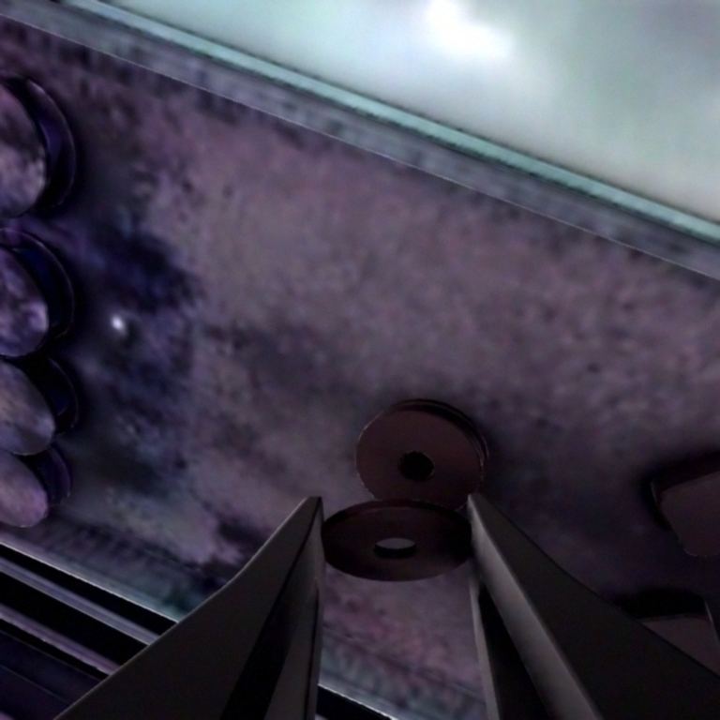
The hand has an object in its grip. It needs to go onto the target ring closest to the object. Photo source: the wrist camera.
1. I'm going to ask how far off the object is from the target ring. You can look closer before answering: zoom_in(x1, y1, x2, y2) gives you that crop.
zoom_in(220, 350, 540, 670)
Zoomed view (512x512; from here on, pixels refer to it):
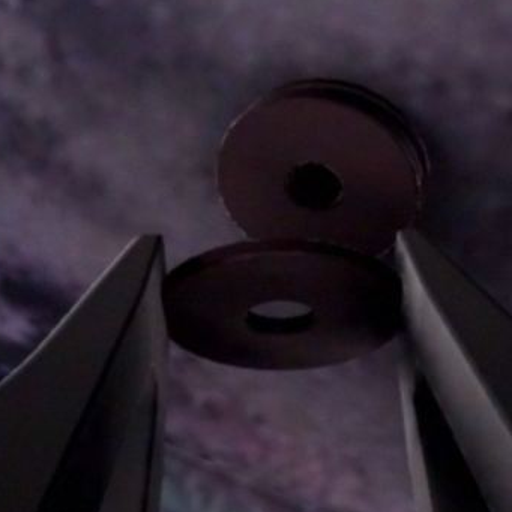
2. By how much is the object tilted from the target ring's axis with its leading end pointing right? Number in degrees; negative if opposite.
-16
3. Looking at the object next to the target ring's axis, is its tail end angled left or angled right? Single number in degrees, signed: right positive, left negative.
16
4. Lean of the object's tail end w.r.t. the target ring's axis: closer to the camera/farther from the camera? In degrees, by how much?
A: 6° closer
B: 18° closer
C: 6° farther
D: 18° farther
D
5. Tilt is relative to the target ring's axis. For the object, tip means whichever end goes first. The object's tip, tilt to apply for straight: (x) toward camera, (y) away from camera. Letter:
y
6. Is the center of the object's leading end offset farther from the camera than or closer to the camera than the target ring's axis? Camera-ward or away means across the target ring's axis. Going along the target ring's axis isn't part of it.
closer
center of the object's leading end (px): (280, 301)
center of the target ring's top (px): (313, 187)
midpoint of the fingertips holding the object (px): (279, 272)
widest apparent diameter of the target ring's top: 207 px
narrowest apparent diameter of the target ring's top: 165 px
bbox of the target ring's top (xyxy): [214, 99, 418, 269]
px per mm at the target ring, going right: 7.1
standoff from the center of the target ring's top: 26 mm
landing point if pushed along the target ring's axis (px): (315, 174)
